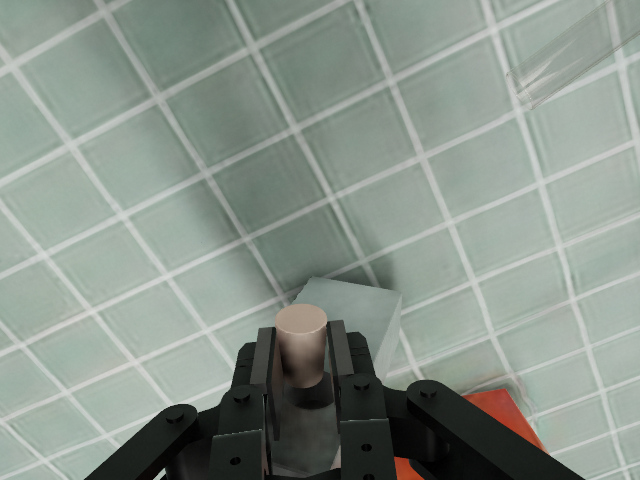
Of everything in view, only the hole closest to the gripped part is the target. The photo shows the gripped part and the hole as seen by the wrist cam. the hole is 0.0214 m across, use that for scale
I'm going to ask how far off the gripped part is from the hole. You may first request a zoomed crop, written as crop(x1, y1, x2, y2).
crop(250, 320, 380, 450)
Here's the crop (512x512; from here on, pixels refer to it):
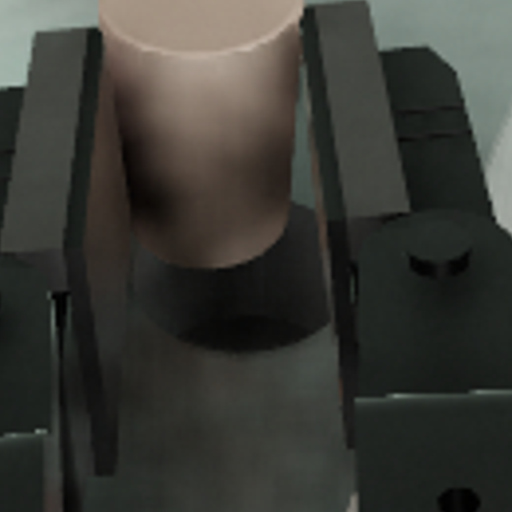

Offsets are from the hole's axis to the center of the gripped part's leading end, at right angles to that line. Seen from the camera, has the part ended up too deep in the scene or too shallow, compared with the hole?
Too deep

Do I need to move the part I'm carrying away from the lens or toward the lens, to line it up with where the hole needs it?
I need to move it toward the lens.
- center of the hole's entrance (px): (243, 269)
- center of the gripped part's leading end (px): (208, 214)
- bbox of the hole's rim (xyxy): [132, 194, 355, 353]
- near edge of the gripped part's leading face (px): (209, 272)
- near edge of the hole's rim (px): (247, 352)
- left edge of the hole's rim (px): (131, 273)
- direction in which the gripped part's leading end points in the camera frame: [0.01, 0.89, 0.46]
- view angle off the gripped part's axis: 48°
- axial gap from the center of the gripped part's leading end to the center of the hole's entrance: 0.9 mm
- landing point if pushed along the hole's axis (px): (209, 221)
